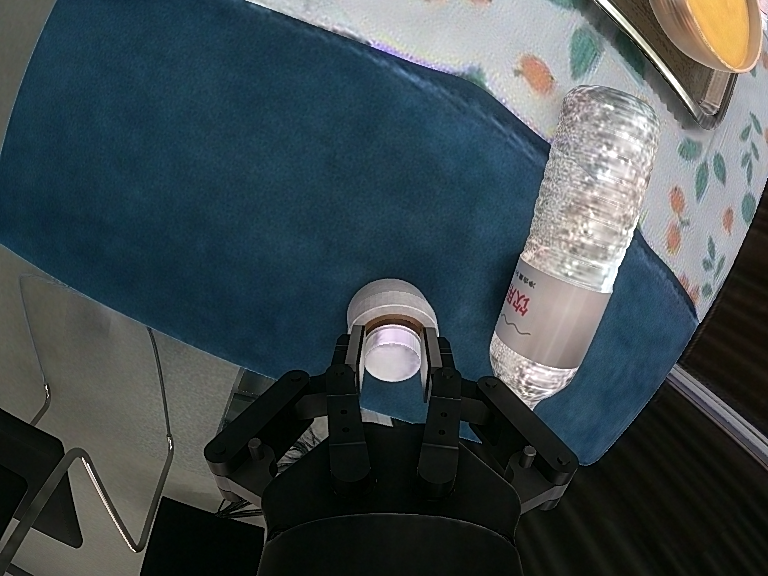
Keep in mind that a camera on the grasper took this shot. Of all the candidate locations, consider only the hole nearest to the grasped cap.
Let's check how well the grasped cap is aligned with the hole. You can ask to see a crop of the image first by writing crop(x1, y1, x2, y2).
crop(350, 260, 480, 390)
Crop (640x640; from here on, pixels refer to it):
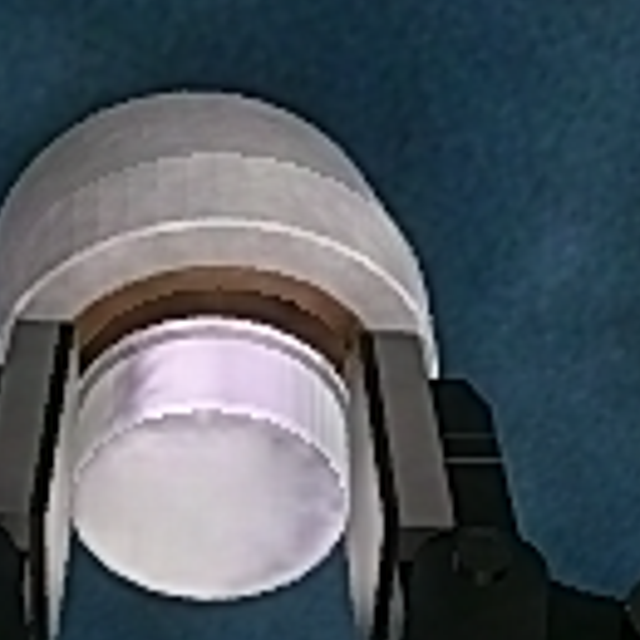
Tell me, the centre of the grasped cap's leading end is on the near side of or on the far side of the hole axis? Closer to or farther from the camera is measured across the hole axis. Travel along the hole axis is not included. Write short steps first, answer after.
Leading end at (211, 423), hole at (213, 395)
Gap along the axis ≈ 6.0 mm
Pushed straight in, it lands at (209, 385)
Its miss has a component of 10.7 px to the near side
Scale that way ≈ 6.18 px/mm
Offset = 10.7 / 6.18 = 1.7 mm
=> near side
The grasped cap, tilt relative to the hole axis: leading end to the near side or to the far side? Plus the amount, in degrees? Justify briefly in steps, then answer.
If it were straight, the grasped cap would be seen about 46° from end-on
It's seen about 44° from end-on
Its rear end leans 46 - 44 = 2° to the near side, so its leading end points to the far side
=> 2° to the far side
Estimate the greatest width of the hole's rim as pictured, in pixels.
289
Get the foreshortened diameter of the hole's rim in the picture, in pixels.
203
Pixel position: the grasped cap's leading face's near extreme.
(206, 316)
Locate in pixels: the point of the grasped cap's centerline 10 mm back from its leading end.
(210, 487)
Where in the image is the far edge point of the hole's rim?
(218, 492)
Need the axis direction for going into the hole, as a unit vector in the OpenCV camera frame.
[-0.02, -0.61, 0.79]
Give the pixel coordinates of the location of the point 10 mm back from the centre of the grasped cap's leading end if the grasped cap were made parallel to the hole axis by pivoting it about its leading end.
(215, 489)
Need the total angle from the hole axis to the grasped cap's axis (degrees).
4
